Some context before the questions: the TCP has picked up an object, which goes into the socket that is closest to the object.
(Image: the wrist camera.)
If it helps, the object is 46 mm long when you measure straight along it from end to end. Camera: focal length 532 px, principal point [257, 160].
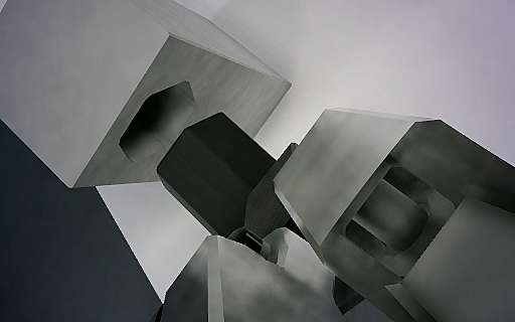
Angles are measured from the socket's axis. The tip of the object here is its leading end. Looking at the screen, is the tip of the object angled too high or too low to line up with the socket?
Too high
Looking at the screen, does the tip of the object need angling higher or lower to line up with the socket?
Lower
